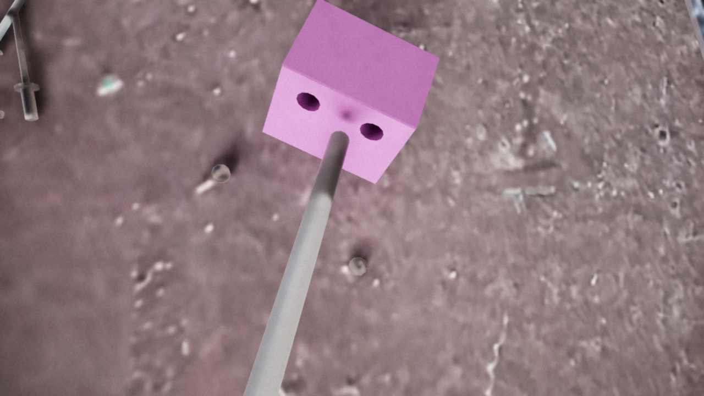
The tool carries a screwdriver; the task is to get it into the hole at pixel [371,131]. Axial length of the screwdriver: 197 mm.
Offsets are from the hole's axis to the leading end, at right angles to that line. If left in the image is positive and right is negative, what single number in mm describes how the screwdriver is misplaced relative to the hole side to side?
+7.1 mm
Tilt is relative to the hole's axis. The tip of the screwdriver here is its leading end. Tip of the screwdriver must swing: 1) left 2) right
2
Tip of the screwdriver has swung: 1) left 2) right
1
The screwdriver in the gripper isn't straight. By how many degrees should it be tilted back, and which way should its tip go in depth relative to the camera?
11.1°, tip toward the camera
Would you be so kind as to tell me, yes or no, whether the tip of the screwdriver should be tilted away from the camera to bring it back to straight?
No
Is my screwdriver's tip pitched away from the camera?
Yes.
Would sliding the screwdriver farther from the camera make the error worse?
No
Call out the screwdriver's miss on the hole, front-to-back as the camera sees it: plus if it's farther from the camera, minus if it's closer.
-1.6 mm
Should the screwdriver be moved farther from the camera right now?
Yes
